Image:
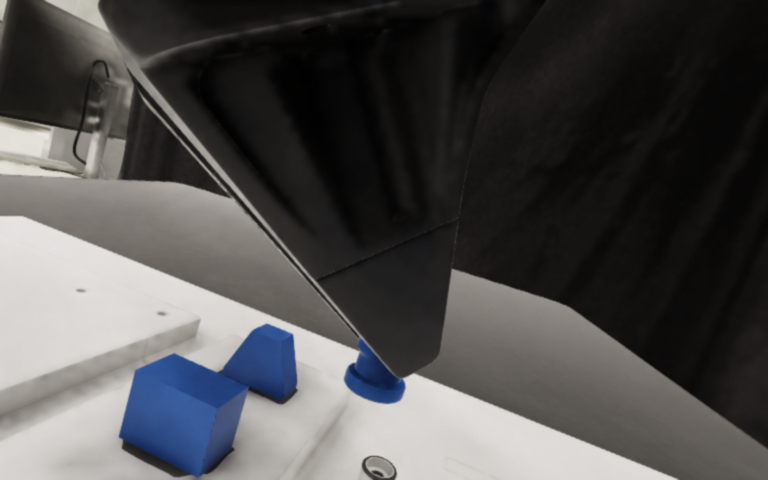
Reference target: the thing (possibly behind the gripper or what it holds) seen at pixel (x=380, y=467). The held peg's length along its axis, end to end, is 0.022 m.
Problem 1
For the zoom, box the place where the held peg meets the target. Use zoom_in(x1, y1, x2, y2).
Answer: zoom_in(260, 320, 420, 480)
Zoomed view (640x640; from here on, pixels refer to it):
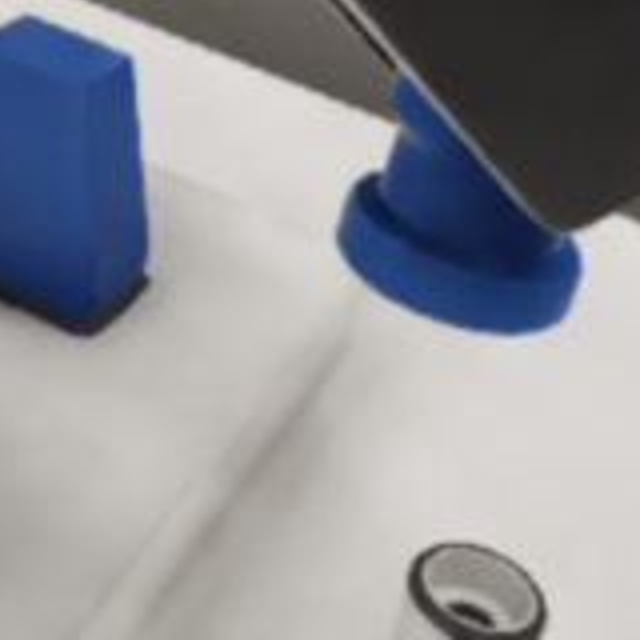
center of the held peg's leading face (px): (451, 274)
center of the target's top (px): (480, 588)
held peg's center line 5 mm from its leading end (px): (476, 193)
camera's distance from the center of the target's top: 11.1 cm
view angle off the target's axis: 56.5°
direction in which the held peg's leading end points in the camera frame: [-0.30, 0.95, 0.06]
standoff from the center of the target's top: 16.1 mm
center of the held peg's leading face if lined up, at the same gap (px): (565, 335)
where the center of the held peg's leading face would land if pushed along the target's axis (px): (370, 521)
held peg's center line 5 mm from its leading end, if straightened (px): (476, 195)
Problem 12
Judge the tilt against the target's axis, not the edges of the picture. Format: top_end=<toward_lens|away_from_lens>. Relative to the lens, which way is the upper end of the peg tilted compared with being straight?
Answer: top_end=away_from_lens
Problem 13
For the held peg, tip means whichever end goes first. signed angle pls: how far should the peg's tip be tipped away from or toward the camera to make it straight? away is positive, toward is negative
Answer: +3.4°
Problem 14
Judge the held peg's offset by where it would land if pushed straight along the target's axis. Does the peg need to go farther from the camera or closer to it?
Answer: Closer to the camera, by 2.0 mm.
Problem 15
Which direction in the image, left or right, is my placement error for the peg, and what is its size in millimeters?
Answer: Left, 7.3 mm
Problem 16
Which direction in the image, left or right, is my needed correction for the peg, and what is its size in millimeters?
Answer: Right, 7.3 mm
